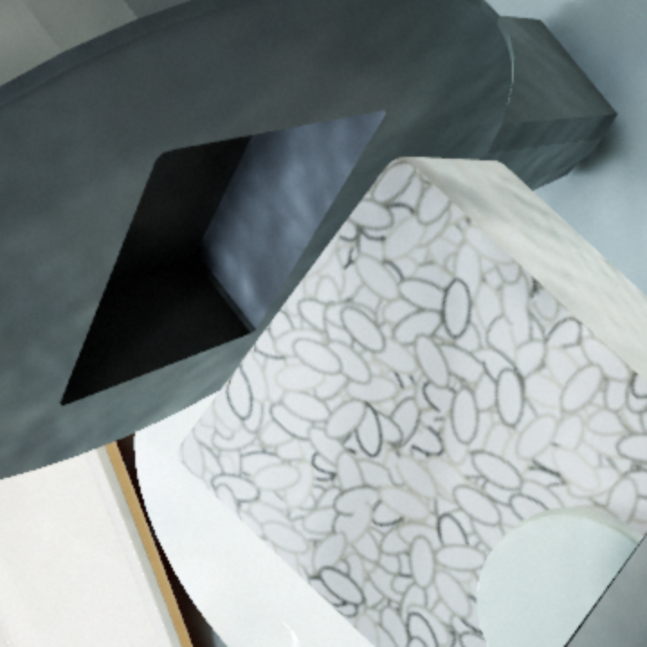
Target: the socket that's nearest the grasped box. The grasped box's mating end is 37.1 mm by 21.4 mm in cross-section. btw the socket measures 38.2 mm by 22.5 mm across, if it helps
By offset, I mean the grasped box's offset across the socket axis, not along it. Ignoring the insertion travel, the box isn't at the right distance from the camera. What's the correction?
Bring it closer to the camera.
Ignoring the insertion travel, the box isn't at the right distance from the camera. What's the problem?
It's too far from the camera.
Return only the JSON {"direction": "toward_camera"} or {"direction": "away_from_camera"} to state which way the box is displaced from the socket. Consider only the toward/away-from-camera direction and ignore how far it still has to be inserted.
{"direction": "away_from_camera"}
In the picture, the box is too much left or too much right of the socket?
Too much right
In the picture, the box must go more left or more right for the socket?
More left
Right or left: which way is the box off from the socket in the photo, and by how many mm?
Right, 7.1 mm
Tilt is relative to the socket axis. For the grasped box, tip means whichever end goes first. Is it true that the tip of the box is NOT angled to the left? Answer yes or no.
no
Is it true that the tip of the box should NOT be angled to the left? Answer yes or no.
yes
